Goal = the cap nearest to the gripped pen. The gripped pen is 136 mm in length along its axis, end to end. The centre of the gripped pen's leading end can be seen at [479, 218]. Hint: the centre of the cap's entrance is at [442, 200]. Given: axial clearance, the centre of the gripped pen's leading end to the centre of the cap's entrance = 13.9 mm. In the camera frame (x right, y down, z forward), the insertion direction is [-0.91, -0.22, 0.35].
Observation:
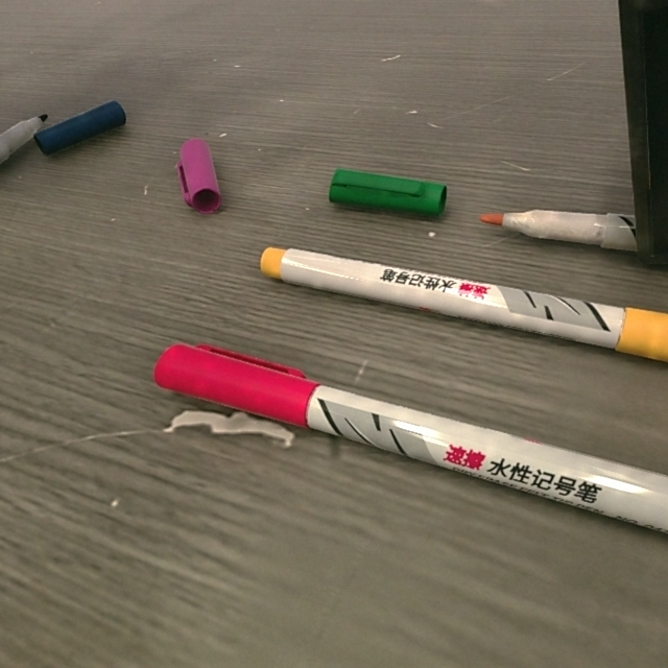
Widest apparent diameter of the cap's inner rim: 28 px
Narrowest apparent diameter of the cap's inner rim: 6 px
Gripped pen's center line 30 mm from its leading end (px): [581, 228]
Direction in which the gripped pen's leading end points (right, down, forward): [-0.93, -0.17, 0.32]
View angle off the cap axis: 78°
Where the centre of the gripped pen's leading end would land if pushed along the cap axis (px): [436, 211]
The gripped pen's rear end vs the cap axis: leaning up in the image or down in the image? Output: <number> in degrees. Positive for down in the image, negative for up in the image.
-3
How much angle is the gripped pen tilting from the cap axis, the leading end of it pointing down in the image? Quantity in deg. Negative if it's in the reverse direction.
+3
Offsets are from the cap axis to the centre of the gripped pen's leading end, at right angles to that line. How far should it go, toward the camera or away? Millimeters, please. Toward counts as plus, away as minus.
-6.2 mm
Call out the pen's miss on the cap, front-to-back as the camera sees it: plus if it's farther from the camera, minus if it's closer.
-6.2 mm
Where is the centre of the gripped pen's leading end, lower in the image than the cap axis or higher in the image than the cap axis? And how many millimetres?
Lower, 3.8 mm
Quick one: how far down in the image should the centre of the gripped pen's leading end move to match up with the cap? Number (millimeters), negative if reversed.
-3.8
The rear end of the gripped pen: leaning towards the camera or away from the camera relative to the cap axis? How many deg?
Away, 3°
